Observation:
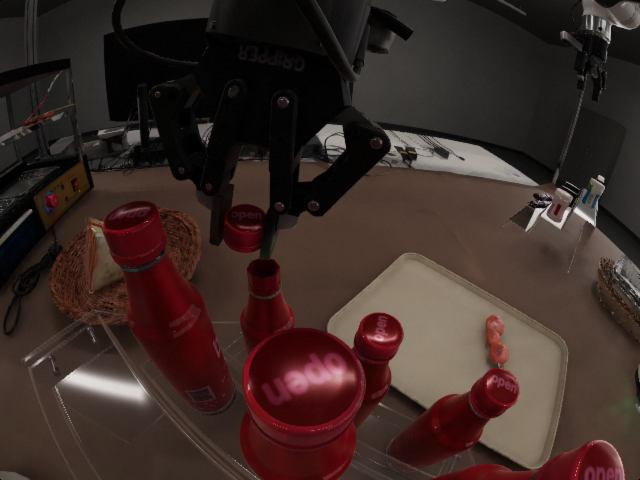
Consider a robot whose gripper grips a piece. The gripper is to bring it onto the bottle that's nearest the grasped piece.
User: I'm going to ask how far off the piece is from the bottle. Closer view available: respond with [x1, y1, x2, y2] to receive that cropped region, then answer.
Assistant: [200, 190, 320, 310]
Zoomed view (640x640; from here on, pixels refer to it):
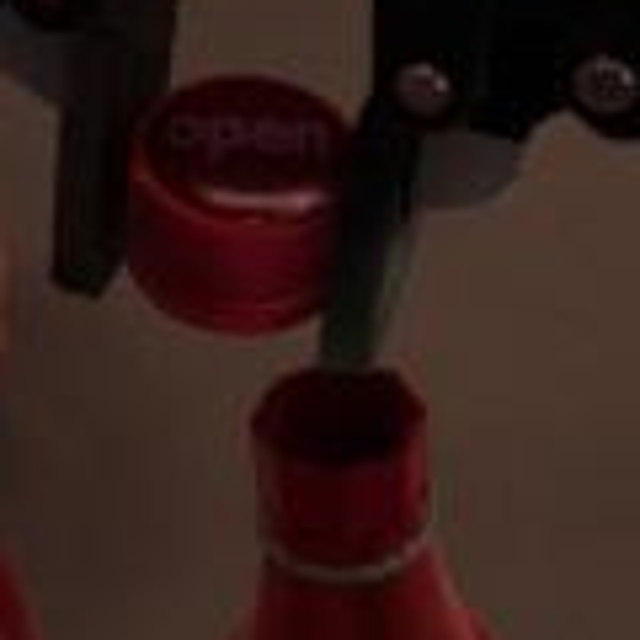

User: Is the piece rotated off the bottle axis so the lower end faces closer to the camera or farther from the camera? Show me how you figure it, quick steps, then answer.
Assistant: Lower end at (239, 246)
10 mm back along its center line: (243, 189)
If it were straight, that would be at (234, 179)
The difference has a component of 9.1 px closer to the camera
At about 4.48 px/mm, that's 9.1 / 4.48 = 2.0 mm
Its top leans asin(2.0 / 10) = 12° that way, so its lower end points farther from the camera
Answer: farther

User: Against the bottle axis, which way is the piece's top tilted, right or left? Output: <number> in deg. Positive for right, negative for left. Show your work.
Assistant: Lower end at (239, 246)
10 mm back along its center line: (243, 189)
If it were straight, that would be at (234, 179)
The difference has a component of 9.7 px right
At about 8.18 px/mm, that's 9.7 / 8.18 = 1.2 mm
Its top leans asin(1.2 / 10) = 7° that way, so its lower end points left
Answer: 7

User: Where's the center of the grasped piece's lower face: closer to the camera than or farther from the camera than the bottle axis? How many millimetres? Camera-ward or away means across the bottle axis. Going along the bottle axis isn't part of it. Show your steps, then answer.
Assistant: Lower end at (239, 246), bottle at (338, 415)
Gap along the axis ≈ 26.5 mm
Pushed straight on, it lands at (255, 404)
Its miss has a component of 16.9 px farther from the camera
Scale that way ≈ 4.9 px/mm
Offset = 16.9 / 4.9 = 3.4 mm
Answer: farther, 3.4 mm
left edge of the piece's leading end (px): (124, 244)
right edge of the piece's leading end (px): (354, 247)
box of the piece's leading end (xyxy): [124, 165, 353, 335]
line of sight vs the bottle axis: 48°
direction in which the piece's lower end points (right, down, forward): [-0.25, 0.67, 0.70]
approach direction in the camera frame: [-0.09, 0.81, 0.58]
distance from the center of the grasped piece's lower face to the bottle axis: 11.7 mm
